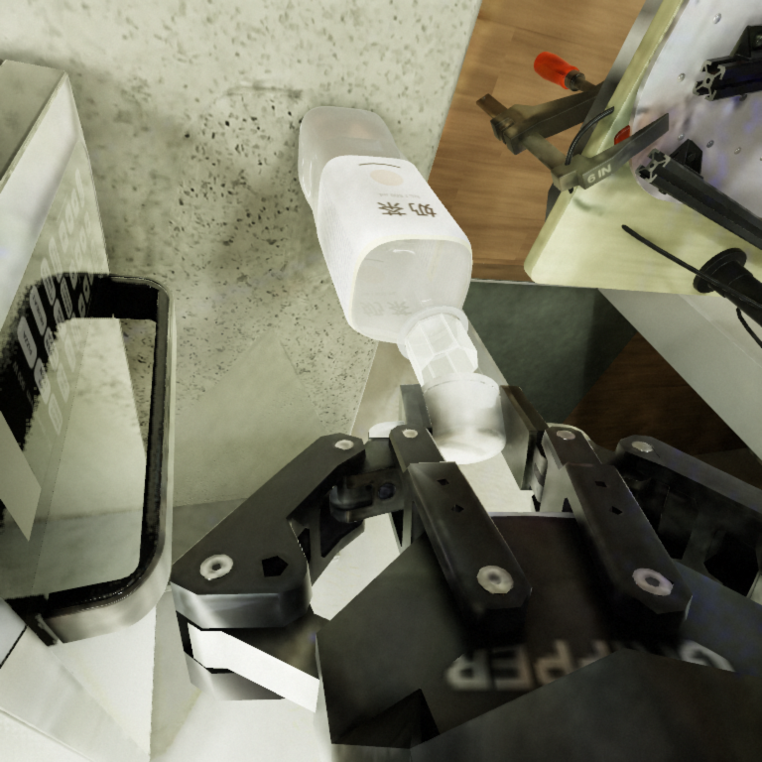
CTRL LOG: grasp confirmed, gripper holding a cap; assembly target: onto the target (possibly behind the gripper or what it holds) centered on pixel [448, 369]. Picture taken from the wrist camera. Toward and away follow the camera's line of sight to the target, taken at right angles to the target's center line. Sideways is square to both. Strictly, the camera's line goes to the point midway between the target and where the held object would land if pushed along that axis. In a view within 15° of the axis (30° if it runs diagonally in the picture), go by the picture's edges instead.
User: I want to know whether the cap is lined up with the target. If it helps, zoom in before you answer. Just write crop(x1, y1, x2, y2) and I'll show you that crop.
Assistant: crop(350, 310, 530, 490)
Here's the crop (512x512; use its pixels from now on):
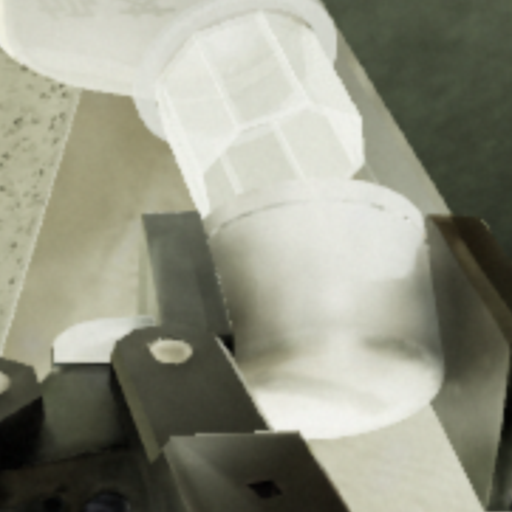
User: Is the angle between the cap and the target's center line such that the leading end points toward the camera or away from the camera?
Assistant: toward
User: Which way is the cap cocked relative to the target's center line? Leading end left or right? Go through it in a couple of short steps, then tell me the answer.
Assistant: Leading end at (305, 239)
20 mm back along its center line: (318, 378)
If it were straight, that would be at (366, 361)
The difference has a component of 50.5 px left
At about 8.16 px/mm, that's 50.5 / 8.16 = 6.2 mm
Its tail end leans asin(6.2 / 20) = 18° that way, so its leading end points right
Final answer: right
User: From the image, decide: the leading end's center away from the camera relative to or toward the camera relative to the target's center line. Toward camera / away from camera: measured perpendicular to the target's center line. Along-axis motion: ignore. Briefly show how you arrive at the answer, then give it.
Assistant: Leading end at (305, 239), target at (281, 170)
Gap along the axis ≈ 13.9 mm
Pushed straight on, it lands at (268, 164)
Its miss has a component of 10.2 px toward the camera
Scale that way ≈ 4.32 px/mm
Offset = 10.2 / 4.32 = 2.4 mm
Final answer: toward
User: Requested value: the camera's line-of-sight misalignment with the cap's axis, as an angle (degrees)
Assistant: 61 deg
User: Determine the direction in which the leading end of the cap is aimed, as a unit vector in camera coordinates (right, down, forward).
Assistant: [0.01, -0.85, 0.52]
